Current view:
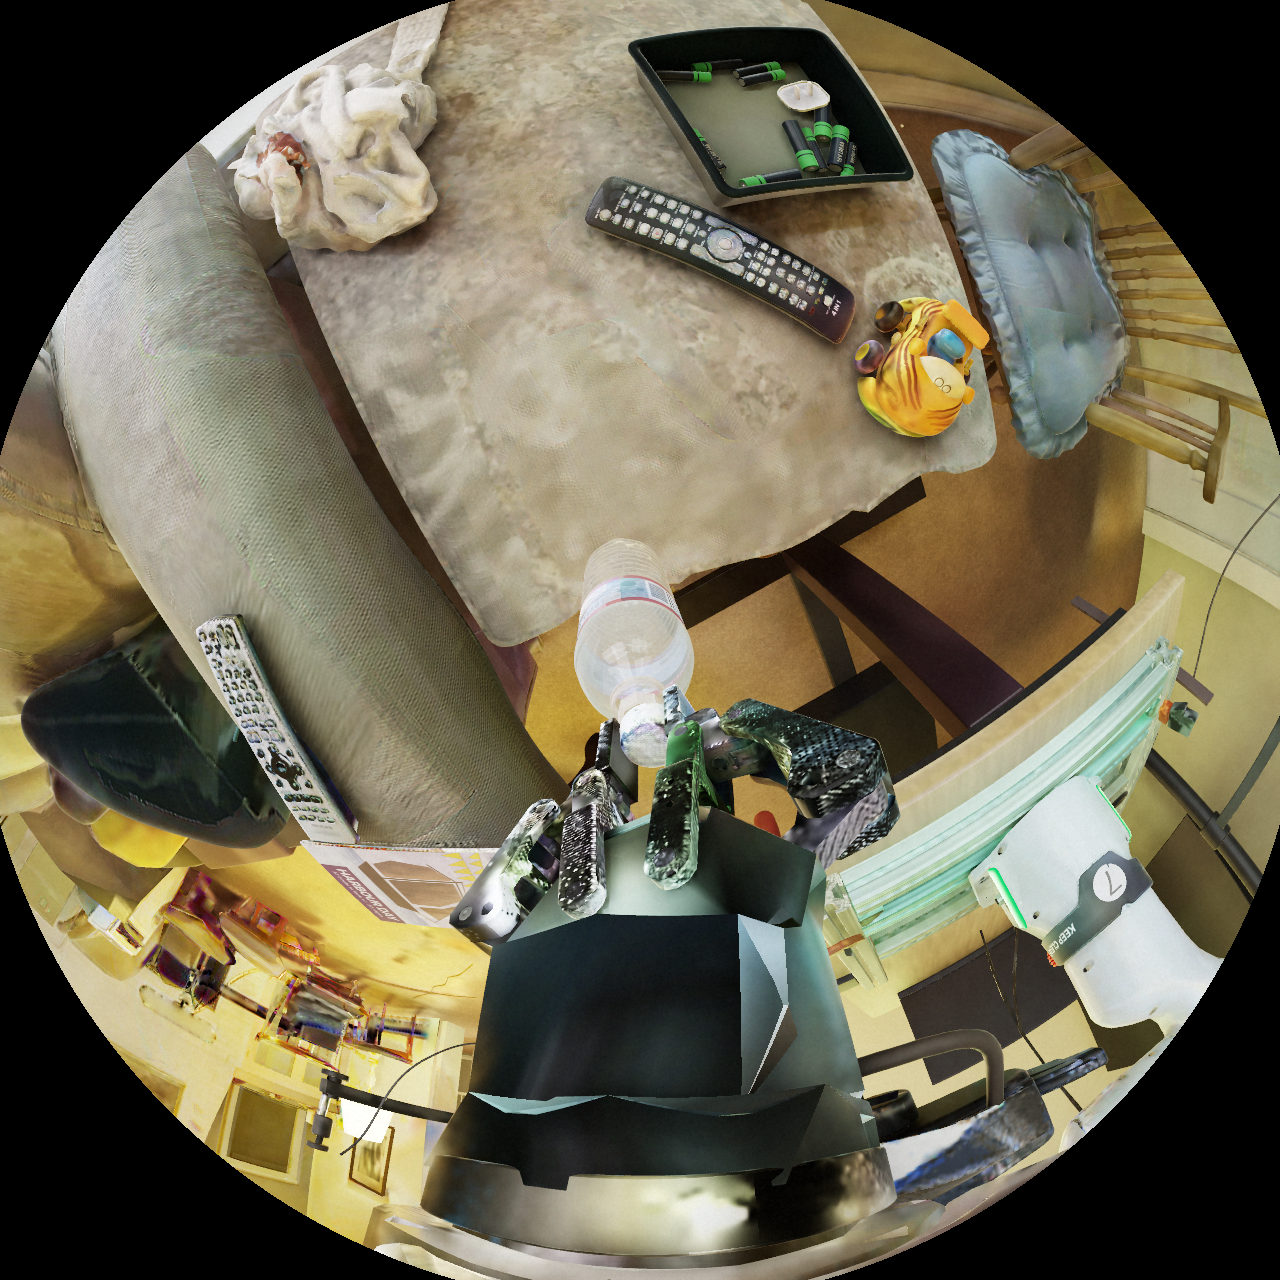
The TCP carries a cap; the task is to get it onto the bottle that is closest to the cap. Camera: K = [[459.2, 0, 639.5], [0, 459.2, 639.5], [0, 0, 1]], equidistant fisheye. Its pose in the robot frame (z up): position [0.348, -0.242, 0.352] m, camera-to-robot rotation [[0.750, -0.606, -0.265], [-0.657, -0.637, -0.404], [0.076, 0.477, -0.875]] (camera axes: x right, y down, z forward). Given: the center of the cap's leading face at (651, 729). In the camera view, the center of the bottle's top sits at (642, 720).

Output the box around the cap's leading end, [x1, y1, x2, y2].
[620, 702, 683, 754]
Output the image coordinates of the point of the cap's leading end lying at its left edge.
(620, 732)
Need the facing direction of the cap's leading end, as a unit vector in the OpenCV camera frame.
[-0.02, -0.39, 0.92]
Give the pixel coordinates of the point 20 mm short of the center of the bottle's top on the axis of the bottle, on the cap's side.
(645, 750)
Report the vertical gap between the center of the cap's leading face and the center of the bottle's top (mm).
11.8
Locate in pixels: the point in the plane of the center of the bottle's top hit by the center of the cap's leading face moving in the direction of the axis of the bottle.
(649, 712)
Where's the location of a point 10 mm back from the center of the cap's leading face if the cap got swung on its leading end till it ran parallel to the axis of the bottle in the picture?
(654, 744)
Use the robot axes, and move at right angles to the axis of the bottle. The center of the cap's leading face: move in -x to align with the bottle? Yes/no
Yes
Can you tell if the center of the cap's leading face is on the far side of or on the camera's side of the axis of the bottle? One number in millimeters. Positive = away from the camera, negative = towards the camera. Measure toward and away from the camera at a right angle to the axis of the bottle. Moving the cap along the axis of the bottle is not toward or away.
-3.8
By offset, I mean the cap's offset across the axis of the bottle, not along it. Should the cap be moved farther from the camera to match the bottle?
Yes
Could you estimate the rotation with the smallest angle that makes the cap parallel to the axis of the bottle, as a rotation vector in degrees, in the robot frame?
[6, -1, 0]
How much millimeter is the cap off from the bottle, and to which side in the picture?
3.6 mm to the right
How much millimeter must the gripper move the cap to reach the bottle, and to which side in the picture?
3.6 mm to the left
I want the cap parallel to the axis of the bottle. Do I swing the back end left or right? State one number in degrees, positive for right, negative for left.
2
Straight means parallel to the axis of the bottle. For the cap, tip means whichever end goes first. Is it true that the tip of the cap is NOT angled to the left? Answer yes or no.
yes
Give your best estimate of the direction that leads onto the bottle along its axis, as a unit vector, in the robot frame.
[0.00, 0.00, -1.00]
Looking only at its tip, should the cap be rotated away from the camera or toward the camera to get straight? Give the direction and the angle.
Toward the camera, 6°
